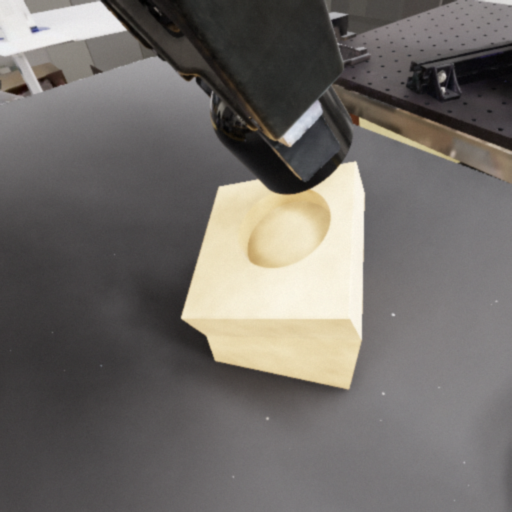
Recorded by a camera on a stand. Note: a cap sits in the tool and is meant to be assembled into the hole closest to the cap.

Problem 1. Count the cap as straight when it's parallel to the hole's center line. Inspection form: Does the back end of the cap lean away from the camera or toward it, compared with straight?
The back end leans 4° toward the camera.
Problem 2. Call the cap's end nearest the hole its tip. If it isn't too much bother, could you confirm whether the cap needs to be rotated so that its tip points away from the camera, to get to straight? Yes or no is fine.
No
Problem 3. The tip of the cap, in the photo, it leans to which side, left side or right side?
right
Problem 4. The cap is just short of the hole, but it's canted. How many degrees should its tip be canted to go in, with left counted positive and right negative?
+12°
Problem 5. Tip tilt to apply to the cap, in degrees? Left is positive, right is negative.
+12°
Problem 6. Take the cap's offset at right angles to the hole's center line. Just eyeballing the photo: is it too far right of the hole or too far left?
It's too far right.
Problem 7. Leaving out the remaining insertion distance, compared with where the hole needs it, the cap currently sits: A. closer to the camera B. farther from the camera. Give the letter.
B
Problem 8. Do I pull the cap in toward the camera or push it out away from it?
Pull it in toward the camera, 12.4 mm.
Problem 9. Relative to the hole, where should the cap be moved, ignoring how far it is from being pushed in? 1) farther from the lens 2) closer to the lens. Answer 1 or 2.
2
